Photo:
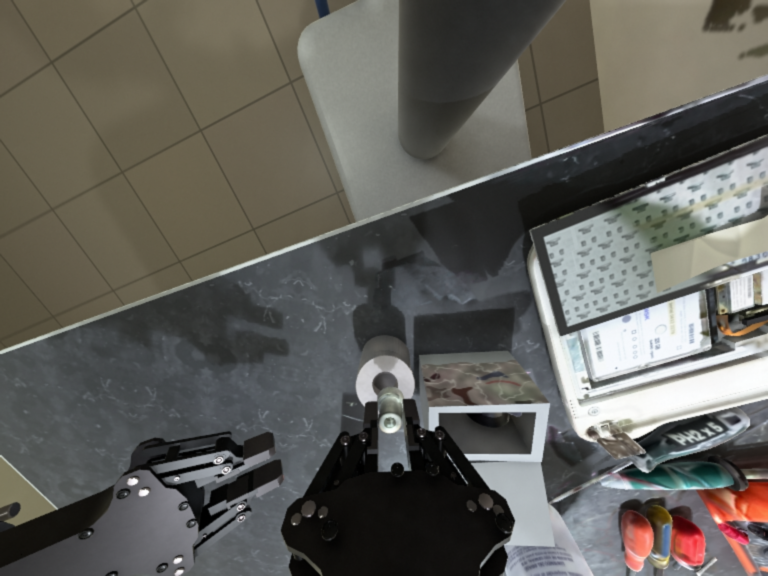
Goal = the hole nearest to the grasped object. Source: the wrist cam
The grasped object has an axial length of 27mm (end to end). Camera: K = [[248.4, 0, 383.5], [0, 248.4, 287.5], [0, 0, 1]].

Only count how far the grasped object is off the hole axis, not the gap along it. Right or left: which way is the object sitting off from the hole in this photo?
right
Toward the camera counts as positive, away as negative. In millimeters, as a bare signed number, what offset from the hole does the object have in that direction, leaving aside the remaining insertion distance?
-3.0
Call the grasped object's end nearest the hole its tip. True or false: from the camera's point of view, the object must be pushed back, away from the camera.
False
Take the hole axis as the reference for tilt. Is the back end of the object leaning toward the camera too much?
No
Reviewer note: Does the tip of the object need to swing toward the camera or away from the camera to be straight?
The tip needs to swing 13° away from the camera.
